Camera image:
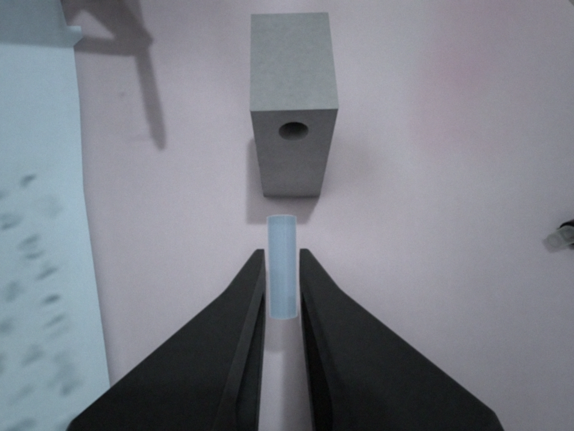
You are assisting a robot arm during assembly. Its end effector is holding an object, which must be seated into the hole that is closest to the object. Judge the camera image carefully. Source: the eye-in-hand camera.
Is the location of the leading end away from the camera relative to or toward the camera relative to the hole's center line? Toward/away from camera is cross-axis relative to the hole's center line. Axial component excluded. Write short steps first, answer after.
Leading end at [281, 215], hole at [293, 131]
Gap along the axis ≈ 27.6 mm
Pushed straight in, it lands at [279, 146]
Its miss has a component of 14.4 px away from the camera
Scale that way ≈ 1.64 px/mm
Offset = 14.4 / 1.64 = 8.8 mm
=> away
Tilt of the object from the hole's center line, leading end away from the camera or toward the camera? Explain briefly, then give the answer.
If it were straight, the object would be seen about 68° from end-on
It's seen about 85° from end-on
Its tail end leans 85 - 68 = 17° away from the camera, so its leading end points toward the camera
=> toward
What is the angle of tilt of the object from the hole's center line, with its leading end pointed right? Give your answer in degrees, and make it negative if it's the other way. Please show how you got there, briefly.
Leading end at [281, 215]
30 mm back along its center line: [283, 305]
If it were straight, that would be at [284, 306]
The difference has a component of 1.5 px left
At about 3.13 px/mm, that's 1.5 / 3.13 = 0.5 mm
Its tail end leans asin(0.5 / 30) = 1° that way, so its leading end points right
=> 1
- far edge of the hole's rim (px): [293, 140]
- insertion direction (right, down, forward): [-0.03, -0.93, 0.37]
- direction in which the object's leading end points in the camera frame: [-0.02, -1.00, 0.09]
